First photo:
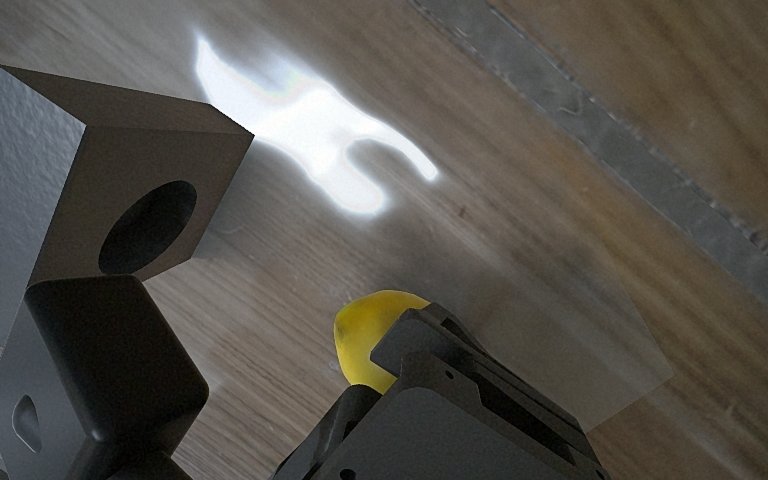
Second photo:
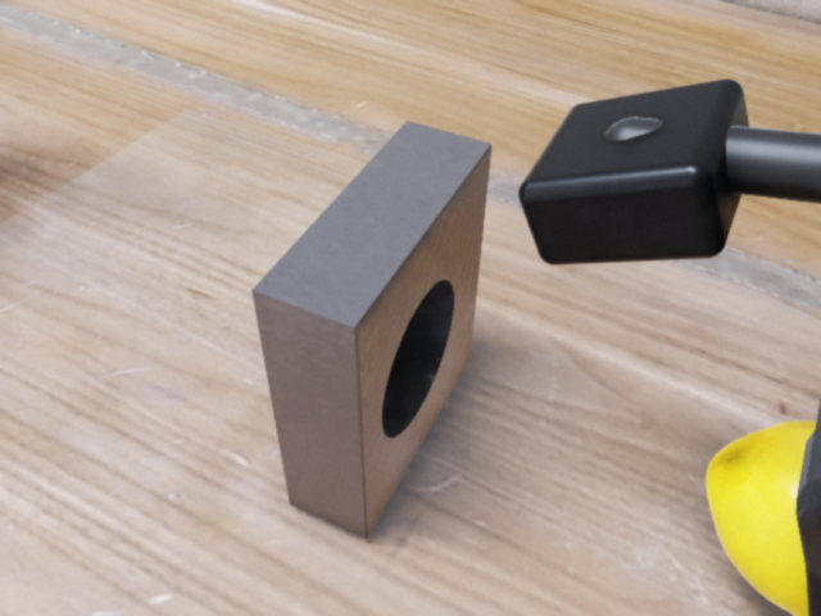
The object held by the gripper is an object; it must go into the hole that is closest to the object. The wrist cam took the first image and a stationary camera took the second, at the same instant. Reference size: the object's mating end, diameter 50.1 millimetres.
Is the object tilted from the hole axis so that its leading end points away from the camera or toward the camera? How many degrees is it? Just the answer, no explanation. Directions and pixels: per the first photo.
Toward, 9 degrees
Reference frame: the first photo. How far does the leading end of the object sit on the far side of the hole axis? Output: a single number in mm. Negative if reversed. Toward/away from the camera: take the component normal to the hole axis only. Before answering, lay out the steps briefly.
The first photo: leading end at (337, 315), hole at (153, 228)
The second photo: leading end at (710, 462), hole at (420, 359)
Let g be the gap along the axis, d the offset away from the first photo's camera, and s the offset downward in the first photo
s ≈ -13.5 mm
In the first photo it looks 83.2 mm out along the axis: 0.91 g + 0.42 d + 0.02 s = 83.2
In the second photo it looks -1.0 mm across the axis (down is positive): 0.95 d + 0.32 s = -1.0
Solving: g = 90.1 mm, d = 3.5 mm
Final answer: 3.5
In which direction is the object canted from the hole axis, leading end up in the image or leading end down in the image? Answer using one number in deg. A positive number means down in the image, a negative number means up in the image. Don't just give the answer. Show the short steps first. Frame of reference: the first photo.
Leading end at (337, 315)
20 mm back along its center line: (371, 333)
If it were straight, that would be at (371, 338)
The difference has a component of 4.0 px up in the image
At about 2.11 px/mm, that's 4.0 / 2.11 = 1.9 mm
Its tail end leans asin(1.9 / 20) = 5° that way, so its leading end points down in the image
Final answer: 5
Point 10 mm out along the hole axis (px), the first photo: (172, 241)
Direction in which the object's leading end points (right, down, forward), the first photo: [-0.83, -0.51, -0.23]
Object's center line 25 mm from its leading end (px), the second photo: (791, 504)
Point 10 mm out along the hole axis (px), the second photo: (449, 370)
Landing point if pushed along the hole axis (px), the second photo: (432, 360)
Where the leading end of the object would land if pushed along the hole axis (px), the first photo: (177, 207)
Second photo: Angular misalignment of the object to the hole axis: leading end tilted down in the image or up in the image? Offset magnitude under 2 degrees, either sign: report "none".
Up
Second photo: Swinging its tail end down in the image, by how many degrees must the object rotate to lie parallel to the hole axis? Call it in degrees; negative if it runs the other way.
-7
